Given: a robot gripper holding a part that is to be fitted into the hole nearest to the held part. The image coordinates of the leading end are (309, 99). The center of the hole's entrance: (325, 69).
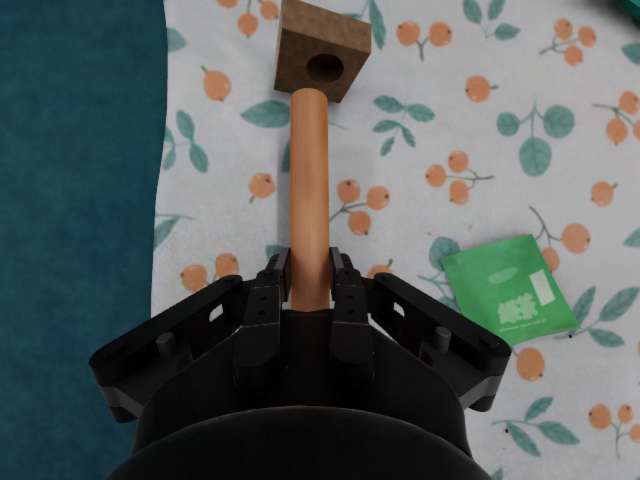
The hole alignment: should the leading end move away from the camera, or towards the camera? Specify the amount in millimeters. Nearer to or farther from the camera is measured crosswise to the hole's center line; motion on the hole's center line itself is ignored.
Away, 2.9 mm
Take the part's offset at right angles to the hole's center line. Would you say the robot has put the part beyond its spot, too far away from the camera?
No
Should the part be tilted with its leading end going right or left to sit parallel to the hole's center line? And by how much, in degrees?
Right, 1°
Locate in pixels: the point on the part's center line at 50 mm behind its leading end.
(309, 169)
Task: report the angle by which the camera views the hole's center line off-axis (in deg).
51°
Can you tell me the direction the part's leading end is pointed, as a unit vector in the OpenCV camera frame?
[-0.01, -1.00, 0.01]
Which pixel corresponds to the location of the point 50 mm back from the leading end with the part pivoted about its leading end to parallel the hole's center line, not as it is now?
(308, 169)
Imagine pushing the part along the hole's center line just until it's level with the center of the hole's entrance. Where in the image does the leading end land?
(309, 65)
